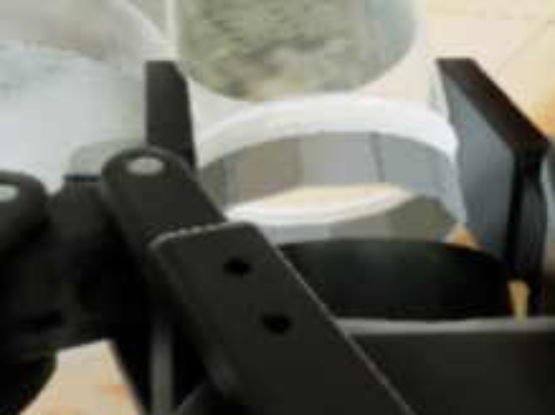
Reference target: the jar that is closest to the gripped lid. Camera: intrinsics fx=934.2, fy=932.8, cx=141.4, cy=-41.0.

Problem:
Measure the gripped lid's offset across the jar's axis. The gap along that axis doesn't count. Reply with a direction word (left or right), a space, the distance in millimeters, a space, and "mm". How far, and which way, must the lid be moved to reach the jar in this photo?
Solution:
left 0.8 mm
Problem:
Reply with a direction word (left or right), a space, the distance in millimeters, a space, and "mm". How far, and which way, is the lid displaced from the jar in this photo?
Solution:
right 0.8 mm
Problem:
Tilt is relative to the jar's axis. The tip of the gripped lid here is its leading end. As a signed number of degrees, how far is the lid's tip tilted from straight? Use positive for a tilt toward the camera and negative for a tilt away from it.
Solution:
+3.0°
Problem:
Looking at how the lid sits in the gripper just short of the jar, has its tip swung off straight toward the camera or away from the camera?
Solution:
Its tip has swung 3.0° toward the camera.
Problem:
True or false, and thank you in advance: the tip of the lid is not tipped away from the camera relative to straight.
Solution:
True
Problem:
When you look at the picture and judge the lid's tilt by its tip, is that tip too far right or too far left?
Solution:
The tip is too far right.
